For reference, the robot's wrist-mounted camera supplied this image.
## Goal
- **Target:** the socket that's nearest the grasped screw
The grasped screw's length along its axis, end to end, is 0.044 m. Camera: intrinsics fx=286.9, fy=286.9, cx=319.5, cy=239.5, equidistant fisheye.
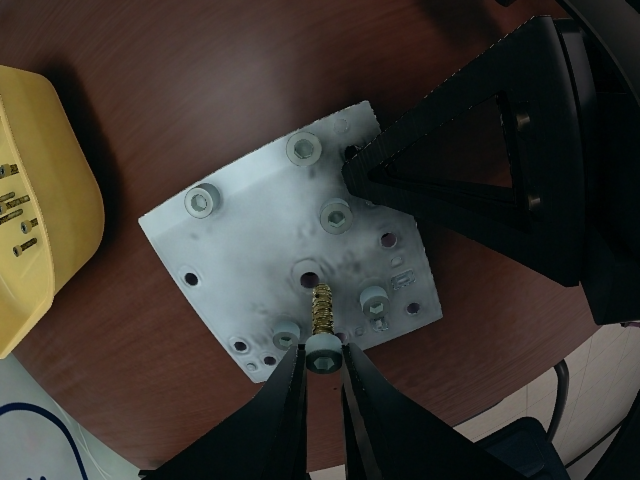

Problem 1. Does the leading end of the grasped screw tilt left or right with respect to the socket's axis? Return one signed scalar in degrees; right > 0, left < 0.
+1

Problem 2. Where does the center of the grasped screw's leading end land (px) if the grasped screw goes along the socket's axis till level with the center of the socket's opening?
x=322, y=286

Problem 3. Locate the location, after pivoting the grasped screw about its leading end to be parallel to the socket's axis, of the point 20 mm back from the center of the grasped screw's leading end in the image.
x=323, y=315

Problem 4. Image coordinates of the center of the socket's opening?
x=309, y=280

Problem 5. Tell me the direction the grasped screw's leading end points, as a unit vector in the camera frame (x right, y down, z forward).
[-0.01, -0.40, 0.92]

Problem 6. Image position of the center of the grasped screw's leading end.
x=322, y=288

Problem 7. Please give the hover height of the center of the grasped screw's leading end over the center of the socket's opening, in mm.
2

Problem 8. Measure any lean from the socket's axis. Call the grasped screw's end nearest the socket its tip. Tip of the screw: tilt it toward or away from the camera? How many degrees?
Away, 2°

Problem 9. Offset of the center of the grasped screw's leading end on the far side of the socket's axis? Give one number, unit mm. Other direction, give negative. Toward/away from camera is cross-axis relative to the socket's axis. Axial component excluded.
+3

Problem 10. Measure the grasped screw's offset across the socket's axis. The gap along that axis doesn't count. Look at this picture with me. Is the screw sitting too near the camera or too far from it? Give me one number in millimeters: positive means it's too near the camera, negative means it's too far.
-3 mm
